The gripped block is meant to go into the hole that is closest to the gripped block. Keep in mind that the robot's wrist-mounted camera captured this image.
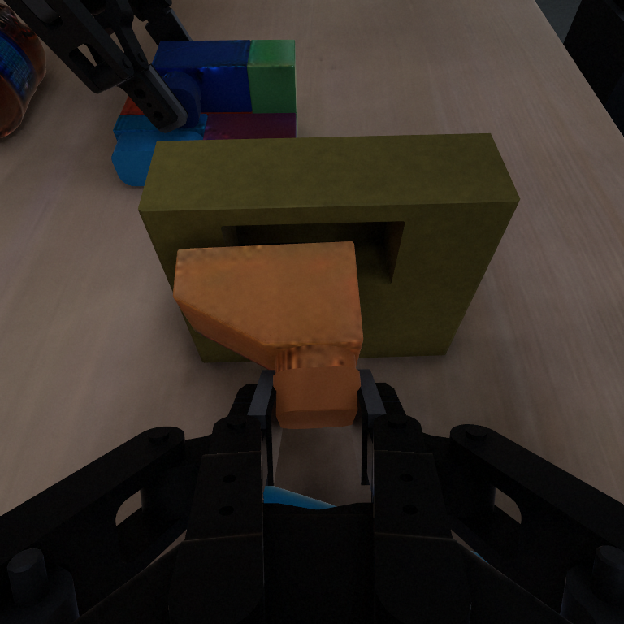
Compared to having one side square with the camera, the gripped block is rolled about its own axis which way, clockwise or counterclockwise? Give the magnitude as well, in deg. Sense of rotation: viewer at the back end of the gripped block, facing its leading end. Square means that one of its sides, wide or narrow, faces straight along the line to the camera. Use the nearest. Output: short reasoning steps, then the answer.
Across its leading end, its midline runs from (188, 270) to (350, 263)
Square to the camera, that would run from (186, 267) to (350, 267)
So it's rolled about 5° counterclockwise
Answer: counterclockwise, 5 degrees
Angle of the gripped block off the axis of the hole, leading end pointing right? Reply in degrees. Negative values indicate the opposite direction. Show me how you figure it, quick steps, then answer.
Leading end at (269, 267)
30 mm back along its center line: (270, 342)
If it were straight, that would be at (268, 335)
The difference has a component of 1.8 px right
At about 2.94 px/mm, that's 1.8 / 2.94 = 0.6 mm
Its back end leans asin(0.6 / 30) = 1° that way, so its leading end points left
Answer: -1
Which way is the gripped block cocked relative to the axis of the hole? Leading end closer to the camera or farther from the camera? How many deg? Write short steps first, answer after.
If it were straight, the gripped block would be seen about 49° from end-on
It's seen about 59° from end-on
Its back end leans 59 - 49 = 10° farther from the camera, so its leading end points closer to the camera
Answer: closer, 10 degrees
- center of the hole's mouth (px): (313, 257)
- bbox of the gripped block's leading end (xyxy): [176, 239, 354, 290]
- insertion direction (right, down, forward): [-0.03, -0.82, 0.58]
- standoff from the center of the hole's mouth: 4.9 mm
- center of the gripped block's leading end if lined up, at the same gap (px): (313, 267)
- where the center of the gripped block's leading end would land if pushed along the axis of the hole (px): (270, 257)
